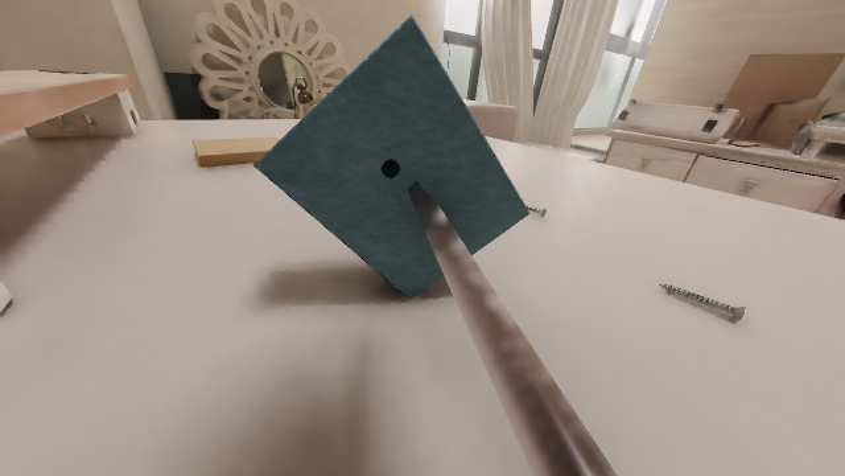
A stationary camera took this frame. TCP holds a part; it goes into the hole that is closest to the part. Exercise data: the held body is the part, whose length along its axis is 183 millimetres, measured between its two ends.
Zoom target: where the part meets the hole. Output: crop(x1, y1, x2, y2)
crop(360, 120, 500, 260)
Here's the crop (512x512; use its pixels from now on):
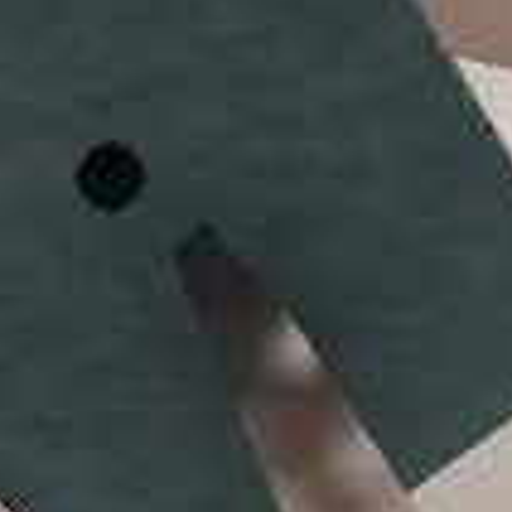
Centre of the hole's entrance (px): (111, 178)
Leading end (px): (195, 235)
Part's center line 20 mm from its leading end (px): (253, 342)
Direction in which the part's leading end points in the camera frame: [-0.19, -0.47, 0.86]
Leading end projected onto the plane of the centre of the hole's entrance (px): (169, 180)
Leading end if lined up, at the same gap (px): (127, 233)

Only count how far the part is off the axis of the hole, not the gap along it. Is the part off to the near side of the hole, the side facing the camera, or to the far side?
far

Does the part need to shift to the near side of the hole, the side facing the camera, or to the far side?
near

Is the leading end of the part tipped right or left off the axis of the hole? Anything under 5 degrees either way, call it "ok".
ok
